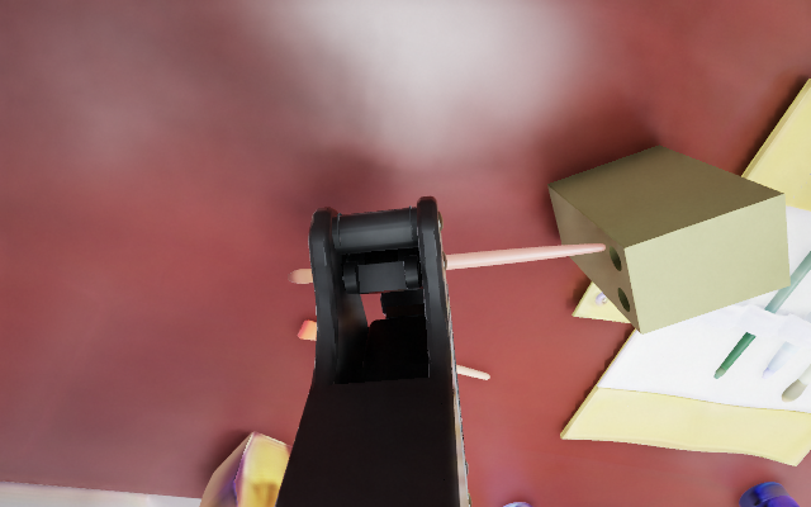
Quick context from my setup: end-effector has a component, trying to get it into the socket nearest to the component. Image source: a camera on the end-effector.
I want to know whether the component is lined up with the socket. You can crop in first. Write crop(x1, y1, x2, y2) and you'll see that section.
crop(510, 190, 640, 320)
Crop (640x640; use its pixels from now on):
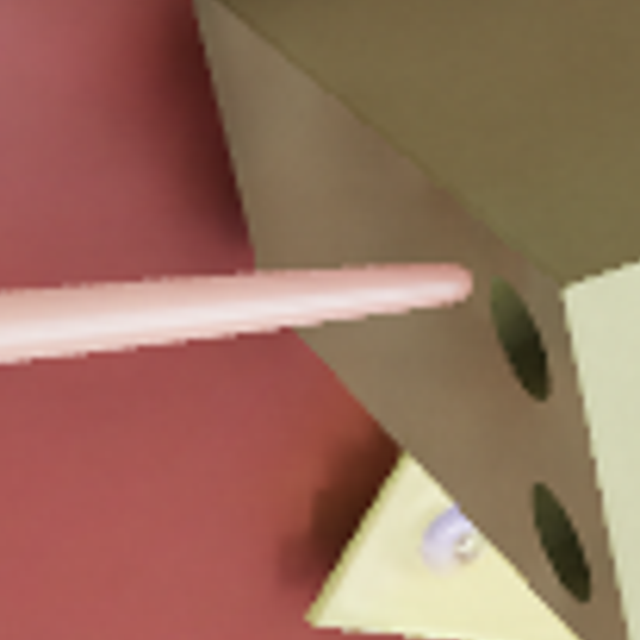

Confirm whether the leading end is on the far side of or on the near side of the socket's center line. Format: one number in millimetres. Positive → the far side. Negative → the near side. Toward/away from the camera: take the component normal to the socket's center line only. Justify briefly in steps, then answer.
Leading end at (466, 281), socket at (519, 339)
Gap along the axis ≈ 1.4 mm
Pushed straight in, it lands at (486, 274)
Its miss has a component of 7.1 px to the far side
Scale that way ≈ 4.48 px/mm
Offset = 7.1 / 4.48 = 1.6 mm
Answer: 1.6

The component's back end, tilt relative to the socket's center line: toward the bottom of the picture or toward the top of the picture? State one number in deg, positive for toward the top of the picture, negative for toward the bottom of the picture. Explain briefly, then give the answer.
Leading end at (466, 281)
20 mm back along its center line: (167, 311)
If it were straight, that would be at (184, 378)
The difference has a component of 69.4 px toward the top of the picture
At about 14.83 px/mm, that's 69.4 / 14.83 = 4.7 mm
Its back end leans asin(4.7 / 20) = 14° that way, so its leading end points toward the bottom of the picture
Answer: 14

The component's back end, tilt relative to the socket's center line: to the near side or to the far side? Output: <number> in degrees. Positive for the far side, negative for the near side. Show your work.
If it were straight, the component would be seen about 74° from end-on
It's seen about 75° from end-on
Its back end leans 75 - 74 = 1° to the far side, so its leading end points to the near side
Answer: 1

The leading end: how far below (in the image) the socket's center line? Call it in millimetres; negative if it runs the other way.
-4.8

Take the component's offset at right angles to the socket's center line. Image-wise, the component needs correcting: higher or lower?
Lower
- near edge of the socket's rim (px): (539, 333)
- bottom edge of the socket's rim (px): (543, 402)
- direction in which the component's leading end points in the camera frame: [0.99, -0.10, -0.09]
